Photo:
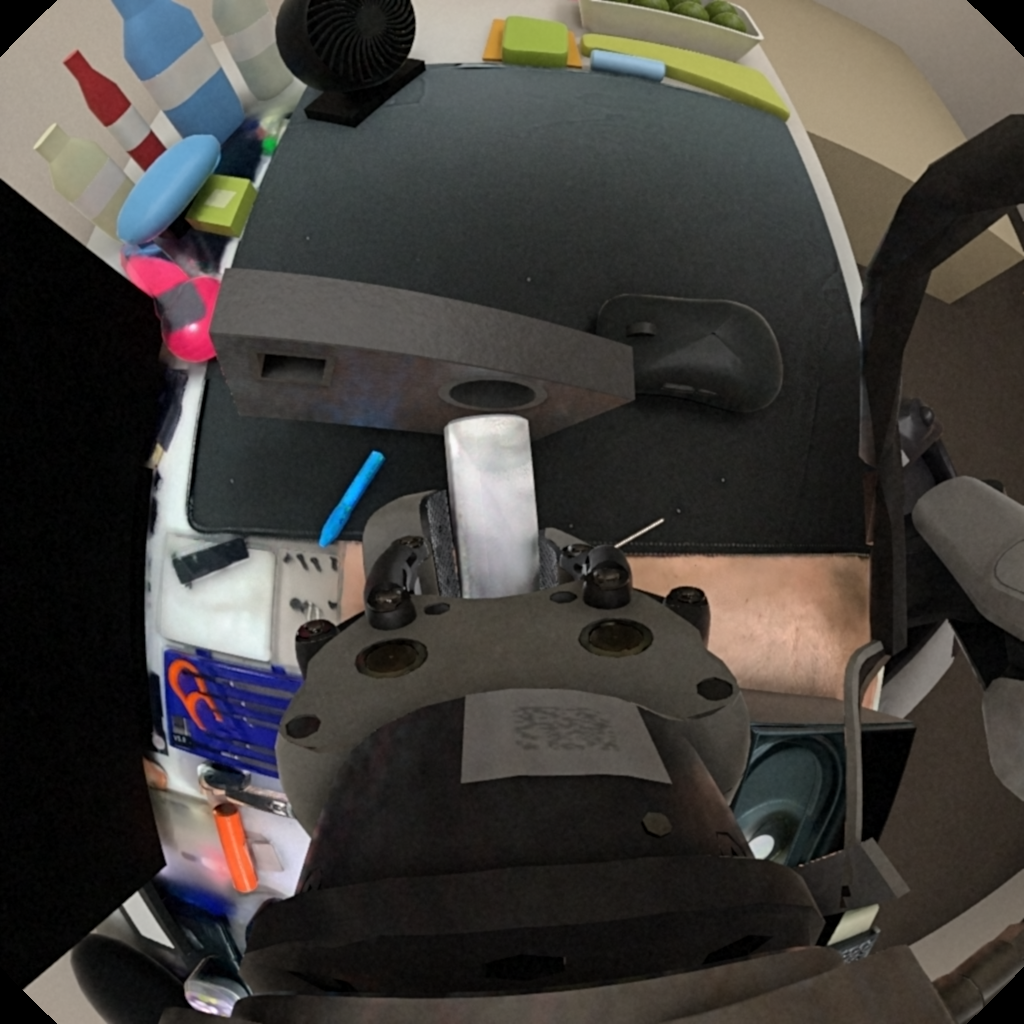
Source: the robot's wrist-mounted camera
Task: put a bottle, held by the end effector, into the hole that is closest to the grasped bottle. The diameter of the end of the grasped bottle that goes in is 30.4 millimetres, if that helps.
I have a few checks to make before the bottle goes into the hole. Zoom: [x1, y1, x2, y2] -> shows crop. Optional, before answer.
[350, 260, 700, 610]
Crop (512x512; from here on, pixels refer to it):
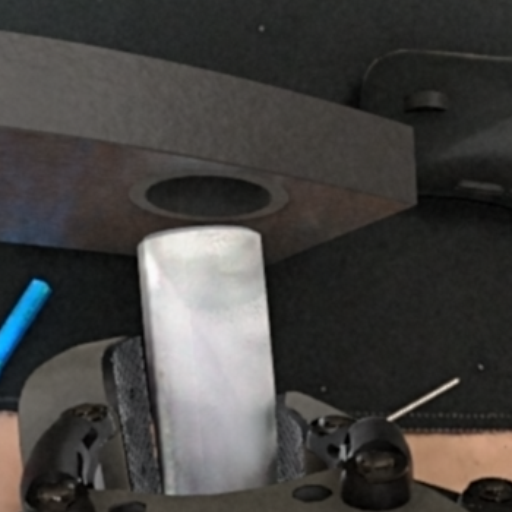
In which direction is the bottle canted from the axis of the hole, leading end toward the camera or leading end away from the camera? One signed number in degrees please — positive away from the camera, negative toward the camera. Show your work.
If it were straight, the bottle would be seen about 74° from end-on
It's seen about 80° from end-on
Its rear end leans 80 - 74 = 6° away from the camera, so its leading end points toward the camera
So: -6
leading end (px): (197, 232)
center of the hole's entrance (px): (208, 197)
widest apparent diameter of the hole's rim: 129 px
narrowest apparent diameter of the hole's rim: 42 px
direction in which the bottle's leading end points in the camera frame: [-0.09, -1.00, -0.02]
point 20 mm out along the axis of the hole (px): (205, 275)
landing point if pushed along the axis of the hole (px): (199, 199)
